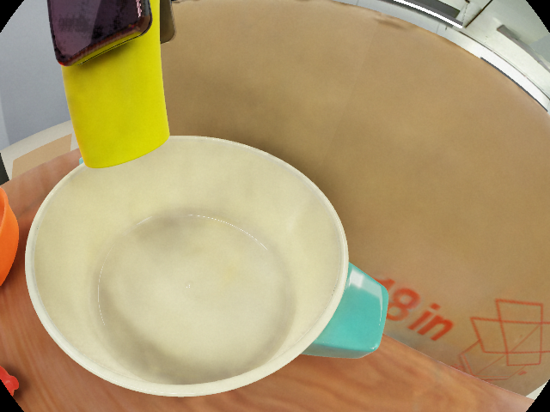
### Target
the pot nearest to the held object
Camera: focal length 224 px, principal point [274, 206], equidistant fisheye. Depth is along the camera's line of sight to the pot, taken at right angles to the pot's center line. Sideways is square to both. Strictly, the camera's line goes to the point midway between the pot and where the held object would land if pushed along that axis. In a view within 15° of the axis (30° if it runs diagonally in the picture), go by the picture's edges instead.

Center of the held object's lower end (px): [126, 145]
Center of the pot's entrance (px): [182, 201]
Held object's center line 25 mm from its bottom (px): [111, 67]
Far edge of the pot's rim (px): [168, 137]
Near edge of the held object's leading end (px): [120, 165]
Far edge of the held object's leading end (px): [130, 132]
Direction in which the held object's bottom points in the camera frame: [-0.04, 0.79, 0.62]
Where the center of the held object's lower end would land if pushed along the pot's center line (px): [134, 199]
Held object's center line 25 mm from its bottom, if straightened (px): [124, 65]
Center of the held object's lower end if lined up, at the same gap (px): [181, 147]
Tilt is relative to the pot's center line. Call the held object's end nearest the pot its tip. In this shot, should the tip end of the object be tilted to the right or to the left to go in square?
It should be tilted to the left.
